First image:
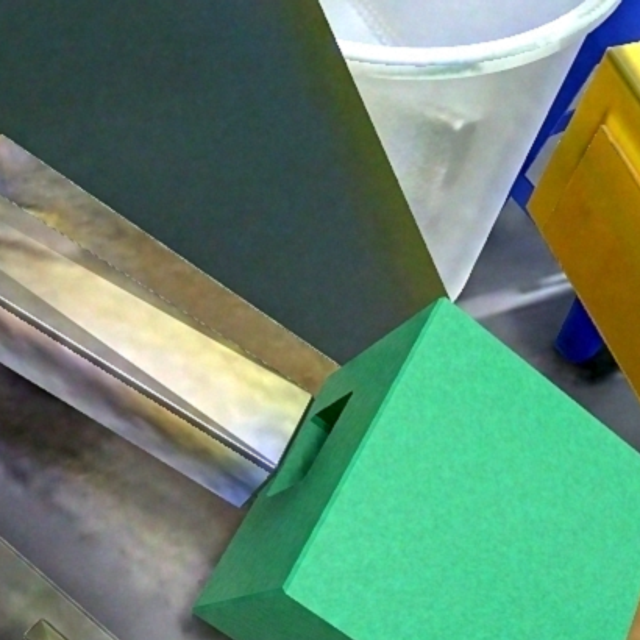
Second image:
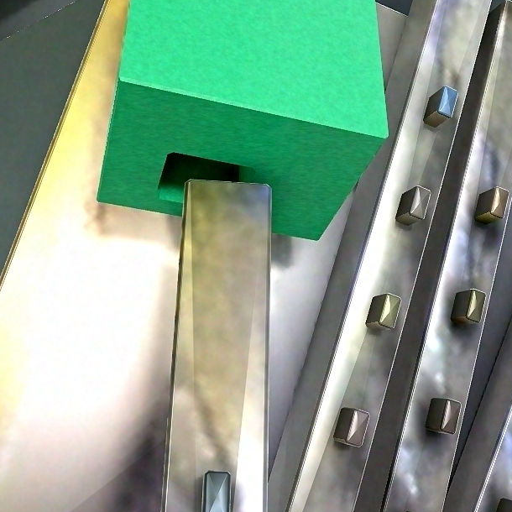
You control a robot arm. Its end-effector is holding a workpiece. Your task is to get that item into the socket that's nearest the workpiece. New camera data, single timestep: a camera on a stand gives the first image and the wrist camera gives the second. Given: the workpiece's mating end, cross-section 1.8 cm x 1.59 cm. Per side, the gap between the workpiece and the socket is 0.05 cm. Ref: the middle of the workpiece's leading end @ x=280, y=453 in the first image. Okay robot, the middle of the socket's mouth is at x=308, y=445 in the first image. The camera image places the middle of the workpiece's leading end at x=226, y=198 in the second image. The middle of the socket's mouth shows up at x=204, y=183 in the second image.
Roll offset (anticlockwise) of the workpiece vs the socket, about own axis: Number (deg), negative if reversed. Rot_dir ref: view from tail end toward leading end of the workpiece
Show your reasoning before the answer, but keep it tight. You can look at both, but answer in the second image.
Across its leading end, its midline runs from x=184, y=195 to x=268, y=201
Matched to the socket, that would run from x=185, y=191 to x=266, y=205
So it's rolled about 11° anticlockwise
So: 11
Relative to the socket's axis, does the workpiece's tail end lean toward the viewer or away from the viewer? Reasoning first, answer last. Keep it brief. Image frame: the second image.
Leading end at x=226, y=198
50 mm back along its center line: x=216, y=430
If it were straight, that would be at x=216, y=422
The difference has a component of 9.6 px away from the viewer
At about 1.82 px/mm, that's 9.6 / 1.82 = 5.3 mm
Its tail end leans asin(5.3 / 50) = 6° that way, so its leading end points toward the viewer
So: Away
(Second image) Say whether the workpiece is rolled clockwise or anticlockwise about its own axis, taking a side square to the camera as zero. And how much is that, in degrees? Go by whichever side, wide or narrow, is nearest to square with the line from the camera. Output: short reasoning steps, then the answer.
Across its leading end, its midline runs from x=184, y=195 to x=268, y=201
Square to the camera, that would run from x=184, y=196 to x=268, y=200
So it's rolled about 2° clockwise
So: 2° clockwise
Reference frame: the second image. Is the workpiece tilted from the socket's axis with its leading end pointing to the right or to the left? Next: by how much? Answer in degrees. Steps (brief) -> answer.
Leading end at x=226, y=198
50 mm back along its center line: x=216, y=430
If it were straight, that would be at x=216, y=422
The difference has a component of 1.5 px to the right
At about 5.47 px/mm, that's 1.5 / 5.47 = 0.3 mm
Its tail end leans asin(0.3 / 50) = 0° that way
So: 0°
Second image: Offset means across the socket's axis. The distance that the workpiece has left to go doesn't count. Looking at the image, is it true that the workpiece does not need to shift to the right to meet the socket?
Yes
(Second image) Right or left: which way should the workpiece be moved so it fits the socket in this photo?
left
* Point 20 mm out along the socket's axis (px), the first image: x=213, y=376
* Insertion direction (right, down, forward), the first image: [0.79, 0.57, 0.20]
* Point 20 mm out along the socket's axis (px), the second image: x=199, y=261
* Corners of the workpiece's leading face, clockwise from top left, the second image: x=185, y=176, x=272, y=181, x=264, y=218, x=184, y=213
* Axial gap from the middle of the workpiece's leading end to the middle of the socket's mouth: 3.7 mm
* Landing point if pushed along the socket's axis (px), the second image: x=227, y=184
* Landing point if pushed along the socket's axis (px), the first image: x=298, y=466
